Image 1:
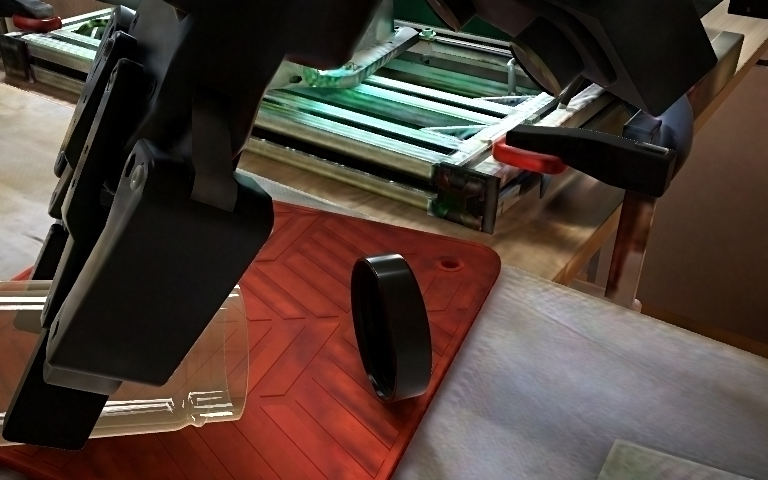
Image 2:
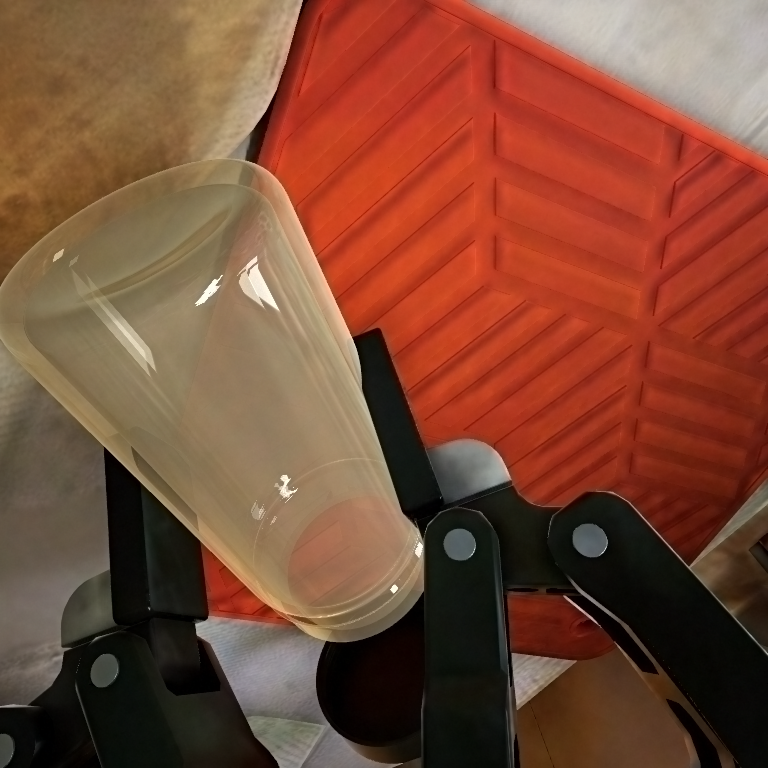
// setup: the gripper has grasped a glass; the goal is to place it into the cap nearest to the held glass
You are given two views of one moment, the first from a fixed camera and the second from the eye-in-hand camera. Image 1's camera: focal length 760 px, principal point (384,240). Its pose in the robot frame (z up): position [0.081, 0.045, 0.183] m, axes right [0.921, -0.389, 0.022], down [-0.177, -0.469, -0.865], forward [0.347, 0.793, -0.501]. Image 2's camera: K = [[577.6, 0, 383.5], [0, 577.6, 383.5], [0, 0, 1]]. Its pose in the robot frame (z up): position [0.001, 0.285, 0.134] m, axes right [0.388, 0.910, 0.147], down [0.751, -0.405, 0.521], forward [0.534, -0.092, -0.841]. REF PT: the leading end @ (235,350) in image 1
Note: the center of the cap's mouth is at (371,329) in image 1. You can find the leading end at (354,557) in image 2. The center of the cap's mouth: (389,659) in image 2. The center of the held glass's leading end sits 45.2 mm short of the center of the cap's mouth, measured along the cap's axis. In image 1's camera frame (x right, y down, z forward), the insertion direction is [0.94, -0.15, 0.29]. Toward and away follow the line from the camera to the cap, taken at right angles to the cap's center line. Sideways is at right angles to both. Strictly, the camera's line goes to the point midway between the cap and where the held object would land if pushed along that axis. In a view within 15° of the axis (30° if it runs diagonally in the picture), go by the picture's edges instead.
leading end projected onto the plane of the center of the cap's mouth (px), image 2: (406,647)
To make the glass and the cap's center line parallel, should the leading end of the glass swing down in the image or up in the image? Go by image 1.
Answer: up
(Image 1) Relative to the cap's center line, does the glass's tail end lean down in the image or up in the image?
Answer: up
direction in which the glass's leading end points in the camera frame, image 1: [0.93, 0.00, 0.37]
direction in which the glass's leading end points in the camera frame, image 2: [0.29, 0.68, 0.67]
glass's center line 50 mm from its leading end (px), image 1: (69,358)
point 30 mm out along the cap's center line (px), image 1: (284,346)
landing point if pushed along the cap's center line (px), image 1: (366,324)
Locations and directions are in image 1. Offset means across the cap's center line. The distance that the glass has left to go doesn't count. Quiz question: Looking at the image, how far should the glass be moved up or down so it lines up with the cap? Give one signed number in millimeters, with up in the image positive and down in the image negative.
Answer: -2.1 mm
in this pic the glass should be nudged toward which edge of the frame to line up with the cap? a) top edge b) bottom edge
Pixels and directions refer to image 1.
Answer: b
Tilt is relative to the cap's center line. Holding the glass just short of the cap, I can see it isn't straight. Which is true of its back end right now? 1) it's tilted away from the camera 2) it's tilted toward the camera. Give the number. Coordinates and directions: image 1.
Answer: 2
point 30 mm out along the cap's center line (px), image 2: (354,603)
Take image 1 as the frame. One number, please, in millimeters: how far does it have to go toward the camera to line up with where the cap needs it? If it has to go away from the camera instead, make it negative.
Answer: +5.8 mm
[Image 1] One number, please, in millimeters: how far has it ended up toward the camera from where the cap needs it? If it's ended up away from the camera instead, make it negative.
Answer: -5.8 mm
